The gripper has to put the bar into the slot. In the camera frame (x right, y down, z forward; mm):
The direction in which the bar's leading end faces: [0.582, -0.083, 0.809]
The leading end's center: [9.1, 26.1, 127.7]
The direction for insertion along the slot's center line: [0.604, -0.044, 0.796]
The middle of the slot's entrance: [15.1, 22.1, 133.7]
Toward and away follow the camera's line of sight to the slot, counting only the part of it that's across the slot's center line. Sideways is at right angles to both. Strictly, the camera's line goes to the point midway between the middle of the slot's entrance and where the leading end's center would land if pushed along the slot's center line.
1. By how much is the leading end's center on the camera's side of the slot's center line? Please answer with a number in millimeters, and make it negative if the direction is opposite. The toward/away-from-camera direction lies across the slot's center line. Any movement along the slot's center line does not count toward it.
-2.3
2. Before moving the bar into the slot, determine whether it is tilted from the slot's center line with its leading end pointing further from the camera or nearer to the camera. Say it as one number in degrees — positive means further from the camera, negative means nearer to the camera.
0
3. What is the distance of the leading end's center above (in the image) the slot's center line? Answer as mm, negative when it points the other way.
-2.9
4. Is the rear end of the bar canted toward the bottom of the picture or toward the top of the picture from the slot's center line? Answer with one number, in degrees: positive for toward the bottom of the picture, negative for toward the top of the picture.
3
